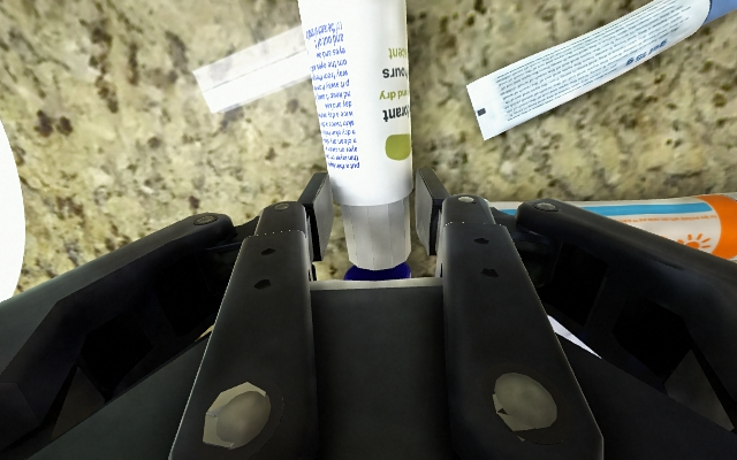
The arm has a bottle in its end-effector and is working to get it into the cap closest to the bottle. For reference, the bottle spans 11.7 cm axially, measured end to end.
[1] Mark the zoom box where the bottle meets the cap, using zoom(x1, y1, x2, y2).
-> zoom(140, 0, 550, 410)
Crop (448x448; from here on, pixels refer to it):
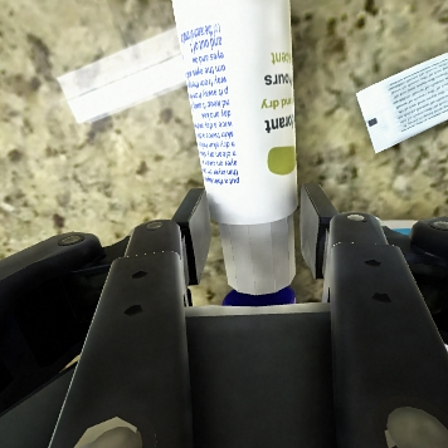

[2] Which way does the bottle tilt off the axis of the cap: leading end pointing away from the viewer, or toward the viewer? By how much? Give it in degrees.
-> Away, 9°

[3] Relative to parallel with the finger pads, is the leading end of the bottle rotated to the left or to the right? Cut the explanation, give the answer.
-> Right

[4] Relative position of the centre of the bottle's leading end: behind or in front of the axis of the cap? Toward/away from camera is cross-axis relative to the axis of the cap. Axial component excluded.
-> In front

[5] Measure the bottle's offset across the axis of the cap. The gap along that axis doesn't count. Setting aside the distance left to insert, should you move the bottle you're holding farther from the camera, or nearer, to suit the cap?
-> Farther

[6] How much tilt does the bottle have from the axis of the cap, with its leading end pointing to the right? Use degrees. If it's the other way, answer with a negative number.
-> 0

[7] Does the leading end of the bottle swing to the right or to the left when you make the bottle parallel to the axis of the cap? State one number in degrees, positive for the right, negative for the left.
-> 0

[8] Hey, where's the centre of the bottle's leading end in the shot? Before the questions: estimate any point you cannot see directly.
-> [260, 274]

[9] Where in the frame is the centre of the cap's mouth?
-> [258, 297]

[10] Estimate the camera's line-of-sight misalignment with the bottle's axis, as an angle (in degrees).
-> 57°

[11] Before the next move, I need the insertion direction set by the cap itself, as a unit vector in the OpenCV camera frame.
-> [0.12, 0.94, 0.33]

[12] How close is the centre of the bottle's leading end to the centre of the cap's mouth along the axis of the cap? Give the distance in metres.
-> 0.0141 m

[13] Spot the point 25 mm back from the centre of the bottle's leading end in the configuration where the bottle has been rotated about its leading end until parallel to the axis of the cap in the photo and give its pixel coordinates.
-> [255, 223]

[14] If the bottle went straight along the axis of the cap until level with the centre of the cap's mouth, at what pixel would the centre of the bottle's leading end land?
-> [263, 300]

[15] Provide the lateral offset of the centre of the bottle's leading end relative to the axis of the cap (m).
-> 0.0046 m
